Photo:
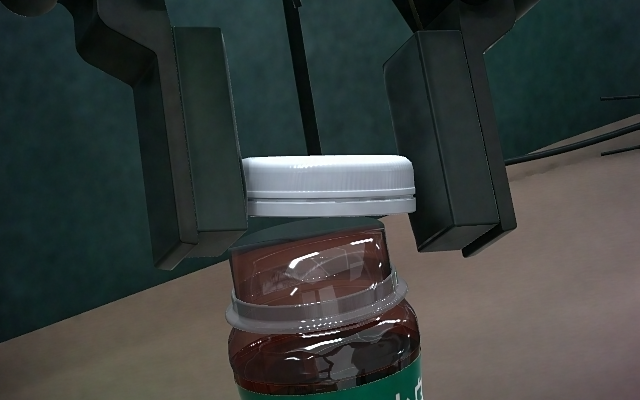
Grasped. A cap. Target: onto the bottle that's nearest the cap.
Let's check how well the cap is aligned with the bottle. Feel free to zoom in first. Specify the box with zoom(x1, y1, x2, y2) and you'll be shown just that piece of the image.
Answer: zoom(130, 0, 520, 390)
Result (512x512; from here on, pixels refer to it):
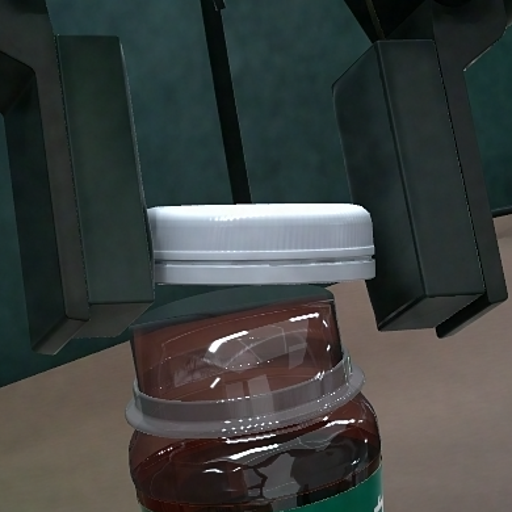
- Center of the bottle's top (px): (230, 312)
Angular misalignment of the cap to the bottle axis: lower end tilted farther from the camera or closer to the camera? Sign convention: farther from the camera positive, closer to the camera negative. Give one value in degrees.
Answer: -11
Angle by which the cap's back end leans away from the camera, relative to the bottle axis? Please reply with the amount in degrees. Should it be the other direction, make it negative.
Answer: +11
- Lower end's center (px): (254, 279)
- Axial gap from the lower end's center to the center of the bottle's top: 6.1 mm
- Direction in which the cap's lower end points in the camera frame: [0.02, 1.00, 0.04]
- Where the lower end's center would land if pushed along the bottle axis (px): (260, 314)
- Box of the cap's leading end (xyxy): [133, 273, 374, 285]
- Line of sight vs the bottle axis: 75 deg
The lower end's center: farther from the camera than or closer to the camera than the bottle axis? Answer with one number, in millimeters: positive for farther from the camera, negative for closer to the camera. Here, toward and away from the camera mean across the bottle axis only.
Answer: -4.4
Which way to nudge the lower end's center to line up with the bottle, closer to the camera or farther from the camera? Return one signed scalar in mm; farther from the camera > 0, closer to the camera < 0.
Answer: +4.4
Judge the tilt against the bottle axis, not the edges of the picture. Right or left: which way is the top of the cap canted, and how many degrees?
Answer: Right, 8 degrees
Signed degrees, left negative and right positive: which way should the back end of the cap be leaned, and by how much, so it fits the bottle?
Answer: -8°
